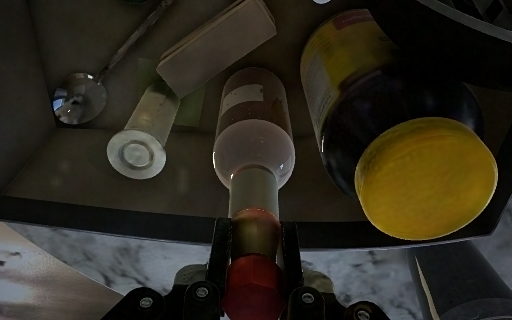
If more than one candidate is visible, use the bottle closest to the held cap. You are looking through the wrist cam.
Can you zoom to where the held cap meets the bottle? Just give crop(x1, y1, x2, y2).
crop(200, 220, 300, 320)
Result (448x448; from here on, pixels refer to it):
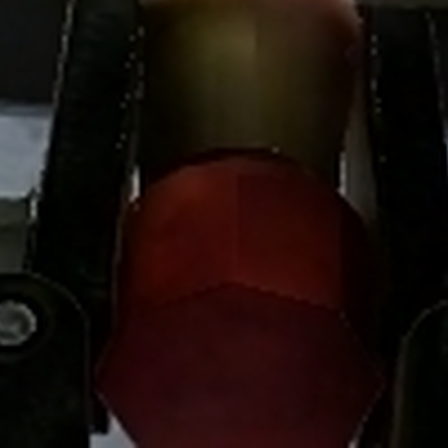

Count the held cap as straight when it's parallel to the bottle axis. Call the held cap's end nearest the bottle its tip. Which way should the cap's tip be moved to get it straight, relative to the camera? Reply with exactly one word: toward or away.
toward

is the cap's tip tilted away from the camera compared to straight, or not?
yes
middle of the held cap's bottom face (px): x=241, y=259
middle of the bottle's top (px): x=238, y=218
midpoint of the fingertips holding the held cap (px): x=247, y=62
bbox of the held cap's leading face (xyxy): [111, 159, 371, 351]
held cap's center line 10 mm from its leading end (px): x=240, y=345
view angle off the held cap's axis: 45 degrees
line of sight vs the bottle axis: 47 degrees
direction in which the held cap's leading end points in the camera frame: [0.01, -0.48, 0.88]
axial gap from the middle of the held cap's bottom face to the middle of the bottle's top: 5.0 mm
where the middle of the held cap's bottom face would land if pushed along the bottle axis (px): x=241, y=217
